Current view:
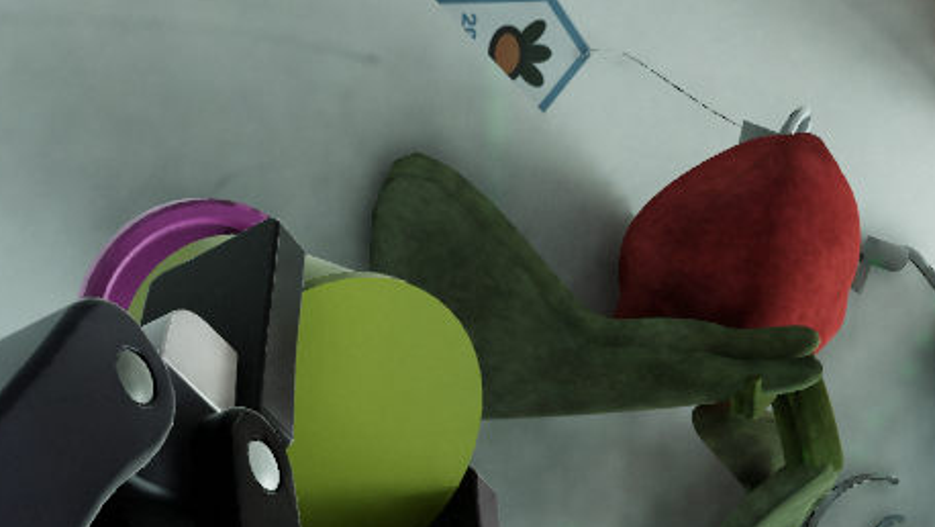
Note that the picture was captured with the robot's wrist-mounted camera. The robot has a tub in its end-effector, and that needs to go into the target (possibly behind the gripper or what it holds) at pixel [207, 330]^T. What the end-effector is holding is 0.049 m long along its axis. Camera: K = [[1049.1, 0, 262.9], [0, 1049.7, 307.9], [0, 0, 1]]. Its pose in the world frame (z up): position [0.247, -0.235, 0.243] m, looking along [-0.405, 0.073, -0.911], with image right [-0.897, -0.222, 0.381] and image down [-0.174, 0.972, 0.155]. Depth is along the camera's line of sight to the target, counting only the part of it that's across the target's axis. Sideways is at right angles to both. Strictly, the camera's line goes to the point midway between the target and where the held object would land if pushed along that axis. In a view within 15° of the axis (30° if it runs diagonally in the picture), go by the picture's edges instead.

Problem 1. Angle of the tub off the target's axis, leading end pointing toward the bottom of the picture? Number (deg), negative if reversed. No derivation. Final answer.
-6

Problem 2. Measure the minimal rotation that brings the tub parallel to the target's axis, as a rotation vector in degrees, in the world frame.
[8, 4, 0]

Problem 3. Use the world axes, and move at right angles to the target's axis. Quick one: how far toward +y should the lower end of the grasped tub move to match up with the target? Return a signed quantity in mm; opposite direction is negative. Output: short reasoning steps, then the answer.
Move toward the bottom of the picture ≈ 0.5 mm, along [0.28, 0.96, 0.00]
Move further from the camera ≈ 3.0 mm, along [-0.96, 0.28, 0.00]
y: 0.5 × 0.96 + 3.0 × 0.28 = 1.3 mm
So: 1.3

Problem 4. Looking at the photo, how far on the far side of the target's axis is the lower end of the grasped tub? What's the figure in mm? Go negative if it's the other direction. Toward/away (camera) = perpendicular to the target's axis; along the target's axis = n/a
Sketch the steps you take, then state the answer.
Leading end at x=217, y=333, target at x=207, y=330
Gap along the axis ≈ 12.3 mm
Pushed straight in, it lands at x=195, y=321
Its miss has a component of 14.7 px nearer to the camera
Scale that way ≈ 4.87 px/mm
Offset = 14.7 / 4.87 = 3.0 mm
So: -3.0

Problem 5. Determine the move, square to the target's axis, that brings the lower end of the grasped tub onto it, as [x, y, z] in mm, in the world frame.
[-2.8, 1.3, 0.0]

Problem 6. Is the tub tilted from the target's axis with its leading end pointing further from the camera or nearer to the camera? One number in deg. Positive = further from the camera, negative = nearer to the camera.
-6

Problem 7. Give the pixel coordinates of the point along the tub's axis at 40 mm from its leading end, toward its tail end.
x=319, y=420

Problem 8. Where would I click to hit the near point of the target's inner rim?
x=111, y=280

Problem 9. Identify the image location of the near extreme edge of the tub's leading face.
x=132, y=290

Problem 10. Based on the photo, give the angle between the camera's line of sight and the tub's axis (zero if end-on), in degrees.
30°
